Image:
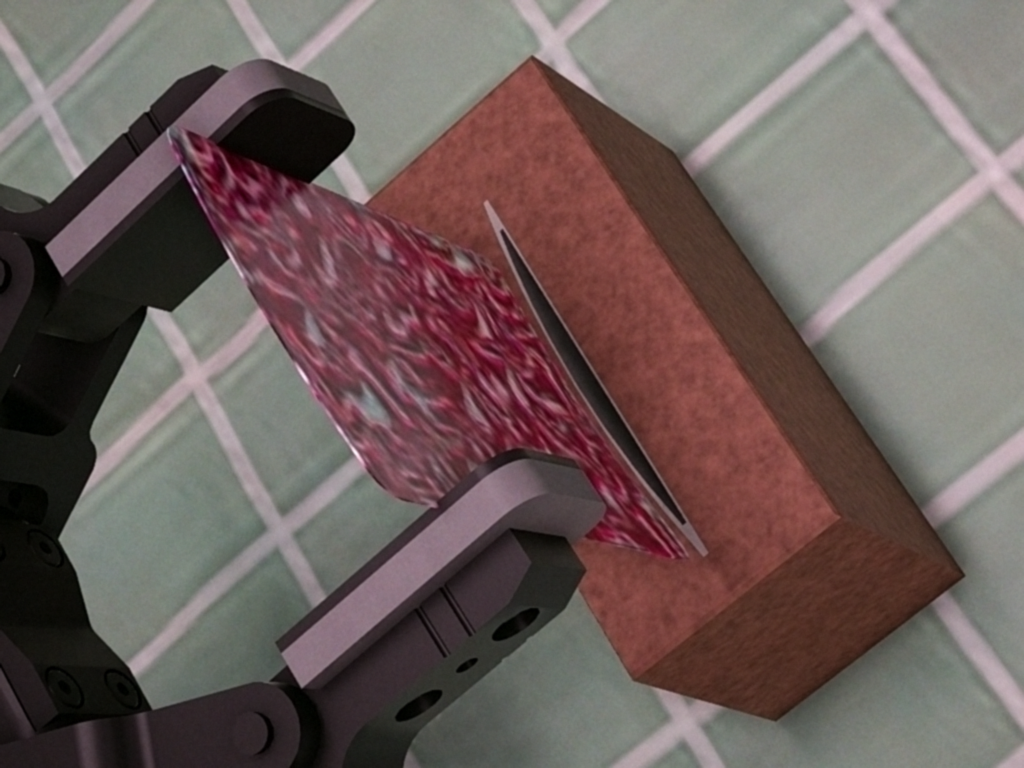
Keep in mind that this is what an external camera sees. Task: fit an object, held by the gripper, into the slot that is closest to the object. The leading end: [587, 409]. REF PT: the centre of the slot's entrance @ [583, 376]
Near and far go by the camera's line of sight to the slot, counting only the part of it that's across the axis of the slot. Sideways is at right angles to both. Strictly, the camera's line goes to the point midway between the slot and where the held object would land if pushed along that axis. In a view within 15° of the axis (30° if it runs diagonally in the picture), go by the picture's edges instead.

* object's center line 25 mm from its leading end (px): [508, 383]
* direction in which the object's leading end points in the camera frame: [0.45, 0.15, 0.88]
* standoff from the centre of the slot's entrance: 6.3 mm
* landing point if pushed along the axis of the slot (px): [608, 419]
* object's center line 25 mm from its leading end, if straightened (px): [499, 368]
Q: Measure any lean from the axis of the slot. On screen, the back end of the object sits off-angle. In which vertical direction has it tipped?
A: Down
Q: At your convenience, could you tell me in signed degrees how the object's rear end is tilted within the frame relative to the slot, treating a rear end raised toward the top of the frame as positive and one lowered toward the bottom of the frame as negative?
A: -3°
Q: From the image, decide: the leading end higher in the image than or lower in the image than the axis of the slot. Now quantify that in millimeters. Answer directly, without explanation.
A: 4.1 mm lower
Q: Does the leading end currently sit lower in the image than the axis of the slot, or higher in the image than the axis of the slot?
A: lower
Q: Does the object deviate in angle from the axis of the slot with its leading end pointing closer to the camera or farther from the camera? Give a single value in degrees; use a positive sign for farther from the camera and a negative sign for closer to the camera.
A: +5
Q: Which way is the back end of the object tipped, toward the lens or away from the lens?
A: Toward the lens
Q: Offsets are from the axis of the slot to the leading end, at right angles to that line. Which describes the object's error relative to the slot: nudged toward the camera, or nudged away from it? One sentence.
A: It's nudged toward the camera.
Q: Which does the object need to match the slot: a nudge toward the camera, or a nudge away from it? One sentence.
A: It needs a nudge away from the camera.
